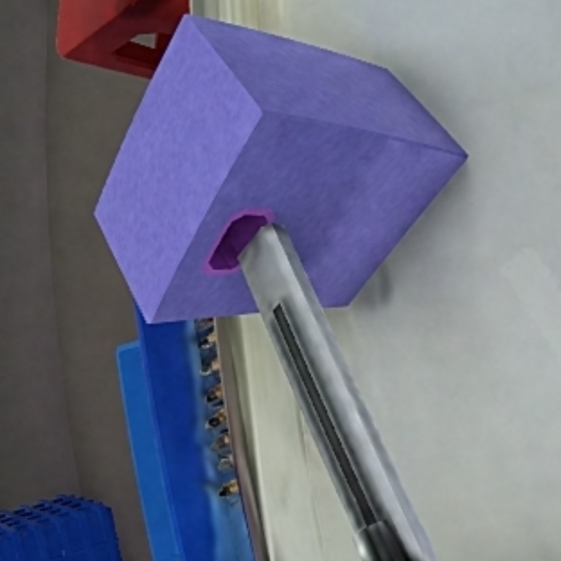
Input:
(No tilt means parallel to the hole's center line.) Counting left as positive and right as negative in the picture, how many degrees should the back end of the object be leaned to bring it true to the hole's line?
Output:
-7.9°

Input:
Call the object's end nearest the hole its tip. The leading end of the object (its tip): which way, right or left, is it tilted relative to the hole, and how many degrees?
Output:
Right, 7.9°

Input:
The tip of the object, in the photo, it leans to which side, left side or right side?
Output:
right

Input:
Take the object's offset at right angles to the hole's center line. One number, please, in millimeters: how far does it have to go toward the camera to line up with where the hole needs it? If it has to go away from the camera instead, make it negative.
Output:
-2.5 mm

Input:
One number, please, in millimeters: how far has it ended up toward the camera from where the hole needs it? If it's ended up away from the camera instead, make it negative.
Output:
+2.5 mm

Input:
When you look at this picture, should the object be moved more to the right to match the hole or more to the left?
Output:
left

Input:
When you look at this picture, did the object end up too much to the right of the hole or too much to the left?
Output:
right
